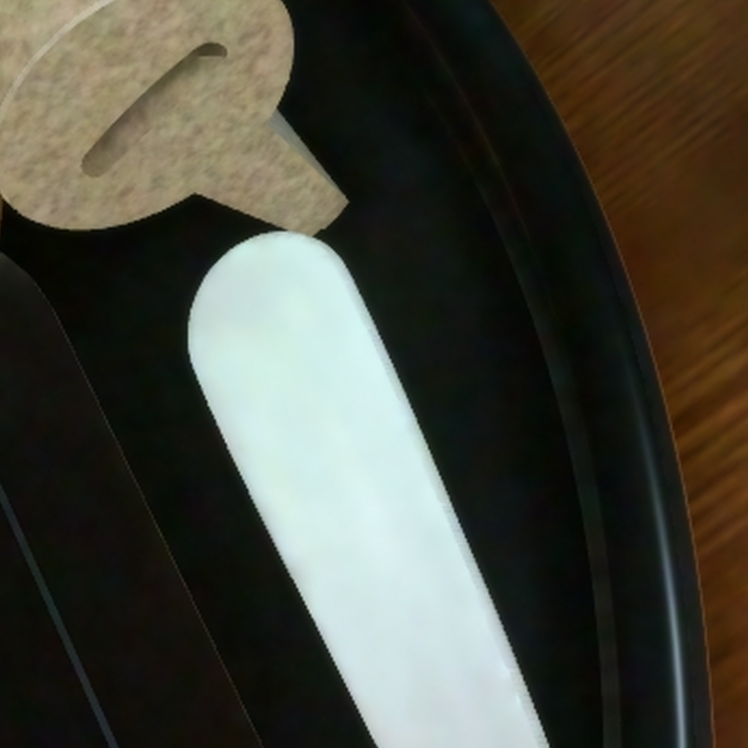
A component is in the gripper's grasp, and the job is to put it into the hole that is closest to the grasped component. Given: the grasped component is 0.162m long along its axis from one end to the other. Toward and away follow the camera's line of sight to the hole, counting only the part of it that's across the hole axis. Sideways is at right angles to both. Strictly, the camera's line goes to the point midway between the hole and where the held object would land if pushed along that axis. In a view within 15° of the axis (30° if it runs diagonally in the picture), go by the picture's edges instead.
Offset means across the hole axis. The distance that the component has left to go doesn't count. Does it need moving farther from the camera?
No.
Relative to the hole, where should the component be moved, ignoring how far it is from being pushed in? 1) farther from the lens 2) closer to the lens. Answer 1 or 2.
2
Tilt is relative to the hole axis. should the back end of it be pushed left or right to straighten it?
right
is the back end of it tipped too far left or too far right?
left
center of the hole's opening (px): (150, 108)
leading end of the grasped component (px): (235, 250)
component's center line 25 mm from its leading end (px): (317, 421)
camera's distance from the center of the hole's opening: 20.2 cm
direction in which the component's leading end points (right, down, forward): [-0.37, -0.71, 0.60]
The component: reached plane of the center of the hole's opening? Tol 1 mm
no
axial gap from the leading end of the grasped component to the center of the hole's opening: 19.1 mm
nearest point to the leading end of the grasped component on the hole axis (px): (224, 213)
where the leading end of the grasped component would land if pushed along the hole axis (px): (163, 146)
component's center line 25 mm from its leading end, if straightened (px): (344, 405)
